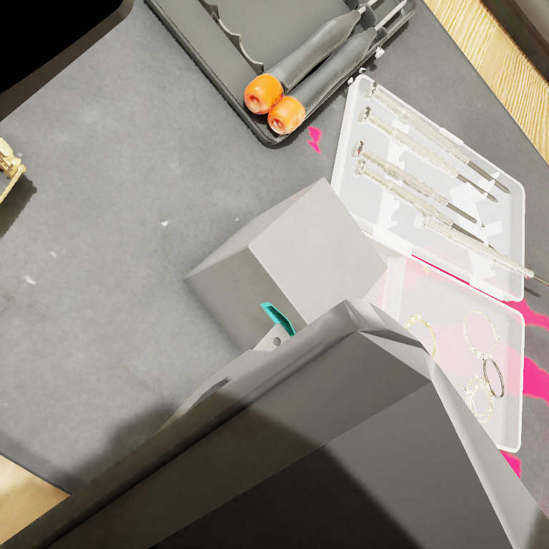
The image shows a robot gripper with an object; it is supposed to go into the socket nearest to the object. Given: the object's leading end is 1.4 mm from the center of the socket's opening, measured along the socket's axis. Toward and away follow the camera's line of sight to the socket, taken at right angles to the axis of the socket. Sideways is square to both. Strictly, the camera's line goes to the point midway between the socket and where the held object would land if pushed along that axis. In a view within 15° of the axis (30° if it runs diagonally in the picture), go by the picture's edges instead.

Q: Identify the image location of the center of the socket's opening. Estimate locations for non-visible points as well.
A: (281, 321)

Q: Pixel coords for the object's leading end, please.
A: (285, 330)

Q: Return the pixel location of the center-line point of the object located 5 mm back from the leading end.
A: (274, 343)

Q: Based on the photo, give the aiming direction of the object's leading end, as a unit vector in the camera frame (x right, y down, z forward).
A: [0.59, -0.60, 0.54]

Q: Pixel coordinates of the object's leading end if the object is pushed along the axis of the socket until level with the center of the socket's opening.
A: (288, 327)

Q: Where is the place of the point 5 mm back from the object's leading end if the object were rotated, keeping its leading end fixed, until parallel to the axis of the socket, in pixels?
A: (273, 343)
